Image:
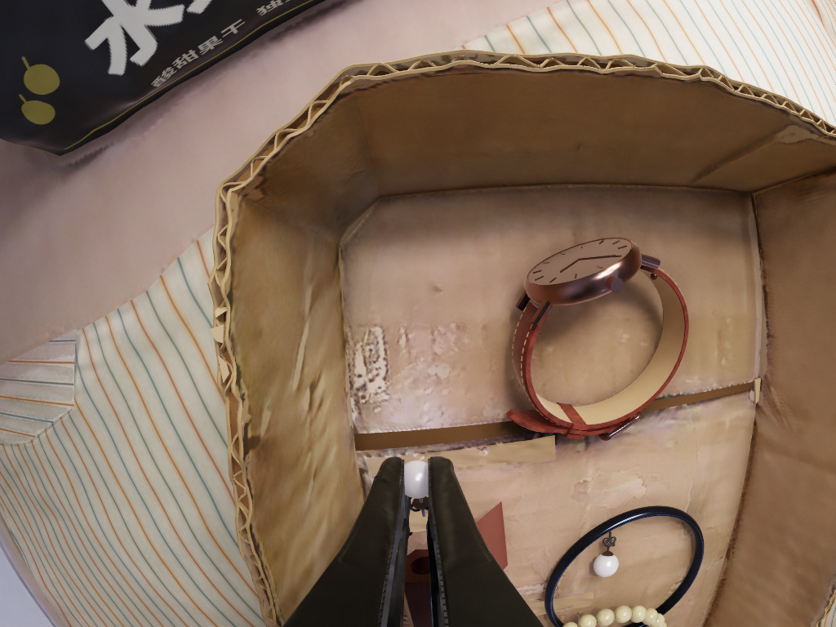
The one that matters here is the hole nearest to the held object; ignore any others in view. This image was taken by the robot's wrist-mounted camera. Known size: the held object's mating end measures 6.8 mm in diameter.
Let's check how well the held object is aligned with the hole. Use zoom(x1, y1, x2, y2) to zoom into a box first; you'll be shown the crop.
zoom(340, 430, 510, 600)
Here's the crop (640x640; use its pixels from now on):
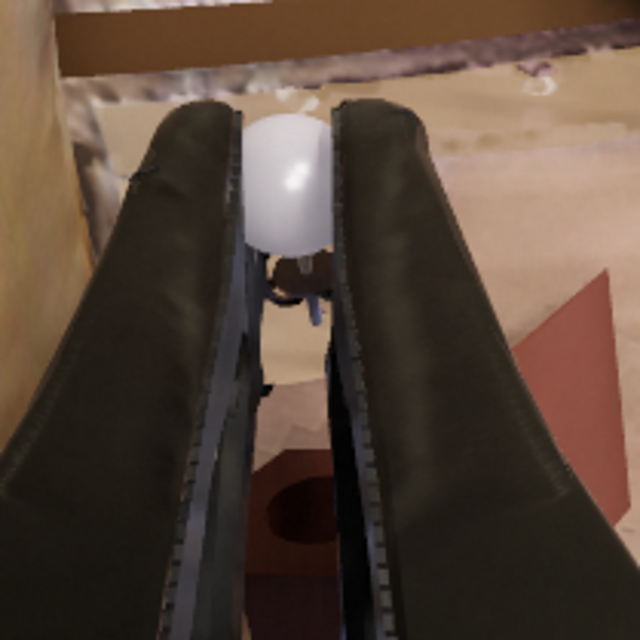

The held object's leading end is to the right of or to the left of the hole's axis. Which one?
Right

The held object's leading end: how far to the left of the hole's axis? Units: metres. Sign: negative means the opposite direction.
-0.0024

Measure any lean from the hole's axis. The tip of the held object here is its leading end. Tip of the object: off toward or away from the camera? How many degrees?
Away, 15°

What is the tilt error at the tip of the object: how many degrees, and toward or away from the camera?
15° away from the camera

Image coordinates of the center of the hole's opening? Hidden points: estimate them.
[319, 509]

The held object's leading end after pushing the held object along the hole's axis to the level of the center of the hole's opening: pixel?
[349, 490]

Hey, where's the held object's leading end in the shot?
[317, 324]

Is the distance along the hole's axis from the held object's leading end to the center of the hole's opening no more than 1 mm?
No

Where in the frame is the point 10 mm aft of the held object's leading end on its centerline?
[297, 223]

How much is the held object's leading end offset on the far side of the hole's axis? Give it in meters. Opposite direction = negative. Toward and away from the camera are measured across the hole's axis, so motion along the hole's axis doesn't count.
0.0016

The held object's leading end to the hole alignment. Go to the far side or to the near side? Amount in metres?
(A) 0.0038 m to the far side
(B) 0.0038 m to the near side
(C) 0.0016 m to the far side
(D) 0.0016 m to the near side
D
